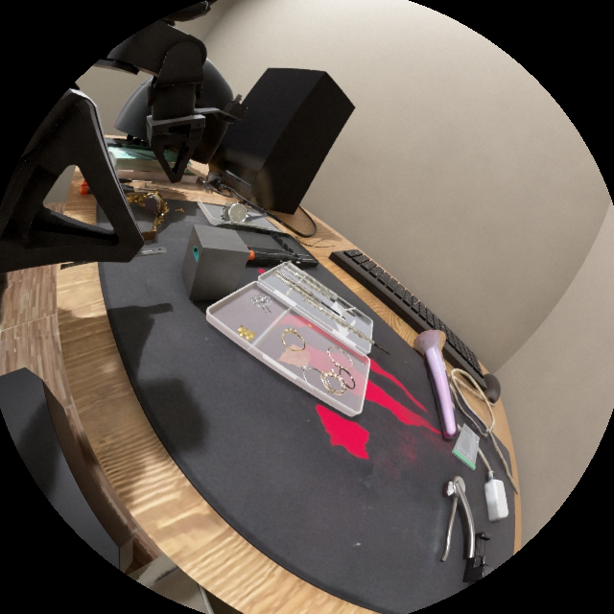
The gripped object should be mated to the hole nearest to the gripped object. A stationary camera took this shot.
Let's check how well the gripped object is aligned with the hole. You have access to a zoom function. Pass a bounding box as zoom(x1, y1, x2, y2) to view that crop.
zoom(140, 210, 240, 310)
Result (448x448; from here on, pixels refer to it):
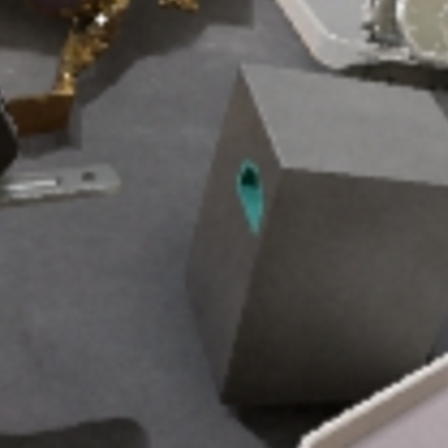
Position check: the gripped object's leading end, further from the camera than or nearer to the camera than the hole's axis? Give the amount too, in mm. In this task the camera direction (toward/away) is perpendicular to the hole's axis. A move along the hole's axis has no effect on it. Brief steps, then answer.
Leading end at (118, 177), hole at (251, 189)
Gap along the axis ≈ 19.9 mm
Pushed straight in, it lands at (255, 187)
Its miss has a component of 4.1 px nearer to the camera
Scale that way ≈ 2.13 px/mm
Offset = 4.1 / 2.13 = 1.9 mm
So: nearer, 1.9 mm
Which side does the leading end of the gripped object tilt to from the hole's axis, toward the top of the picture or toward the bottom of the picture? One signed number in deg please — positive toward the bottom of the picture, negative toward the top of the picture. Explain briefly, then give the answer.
Leading end at (118, 177)
10 mm back along its center line: (47, 185)
If it were straight, that would be at (45, 173)
The difference has a component of 11.9 px toward the bottom of the picture
At about 7.99 px/mm, that's 11.9 / 7.99 = 1.5 mm
Its rear end leans asin(1.5 / 10) = 9° that way, so its leading end points toward the top of the picture
So: -9
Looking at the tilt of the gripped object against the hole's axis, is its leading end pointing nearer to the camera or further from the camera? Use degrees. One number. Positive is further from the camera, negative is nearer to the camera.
8
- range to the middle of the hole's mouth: 14.5 cm
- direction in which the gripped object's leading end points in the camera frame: [0.60, -0.21, 0.77]
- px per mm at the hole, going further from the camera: 2.1
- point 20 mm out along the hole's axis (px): (114, 180)
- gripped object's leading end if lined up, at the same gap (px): (115, 180)
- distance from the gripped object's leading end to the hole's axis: 2.0 mm
